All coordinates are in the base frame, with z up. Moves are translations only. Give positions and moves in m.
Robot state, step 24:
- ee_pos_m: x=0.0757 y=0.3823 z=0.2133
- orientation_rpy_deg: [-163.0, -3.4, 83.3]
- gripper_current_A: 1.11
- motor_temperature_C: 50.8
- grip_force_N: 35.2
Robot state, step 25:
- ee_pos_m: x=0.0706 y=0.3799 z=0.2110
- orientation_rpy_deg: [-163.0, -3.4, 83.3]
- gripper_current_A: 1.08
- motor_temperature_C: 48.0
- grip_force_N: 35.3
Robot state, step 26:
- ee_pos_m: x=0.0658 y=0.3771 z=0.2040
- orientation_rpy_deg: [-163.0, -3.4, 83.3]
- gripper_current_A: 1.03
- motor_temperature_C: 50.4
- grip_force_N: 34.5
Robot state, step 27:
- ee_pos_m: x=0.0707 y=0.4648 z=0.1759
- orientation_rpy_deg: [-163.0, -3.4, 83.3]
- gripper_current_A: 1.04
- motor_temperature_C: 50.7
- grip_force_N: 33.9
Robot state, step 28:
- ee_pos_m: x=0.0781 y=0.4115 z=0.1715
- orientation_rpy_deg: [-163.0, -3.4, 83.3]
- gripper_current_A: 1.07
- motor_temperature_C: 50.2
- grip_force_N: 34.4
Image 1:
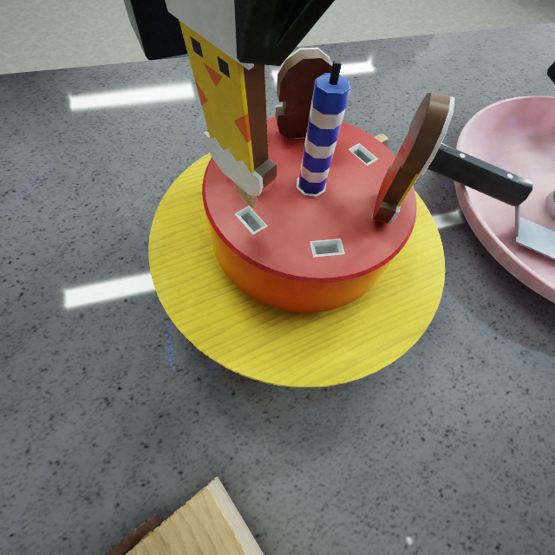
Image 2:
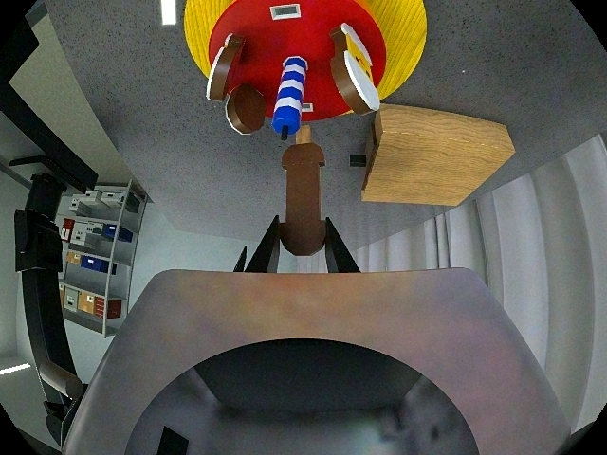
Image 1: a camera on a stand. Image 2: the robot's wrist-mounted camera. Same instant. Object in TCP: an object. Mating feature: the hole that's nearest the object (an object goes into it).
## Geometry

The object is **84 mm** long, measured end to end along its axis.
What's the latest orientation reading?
[-163.0, -3.4, 83.3]

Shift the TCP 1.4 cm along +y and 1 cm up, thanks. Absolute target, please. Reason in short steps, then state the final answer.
Now at x=0.0781 y=0.4115 z=0.1715
Move by x=0.0000 y=0.0140 z=0.0100
x: 0.0781 + 0.0000 = 0.0781
y: 0.4115 + 0.0140 = 0.4255
z: 0.1715 + 0.0100 = 0.1815
Final answer: x=0.0781 y=0.4255 z=0.1815

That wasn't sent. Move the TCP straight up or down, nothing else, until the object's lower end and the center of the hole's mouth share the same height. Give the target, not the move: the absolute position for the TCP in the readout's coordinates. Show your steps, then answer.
Now at x=0.0781 y=0.4115 z=0.1715
Move by x=0.0000 y=0.0000 z=-0.0150
x: 0.0781 + 0.0000 = 0.0781
y: 0.4115 + 0.0000 = 0.4115
z: 0.1715 - 0.0150 = 0.1565
Final answer: x=0.0781 y=0.4115 z=0.1565
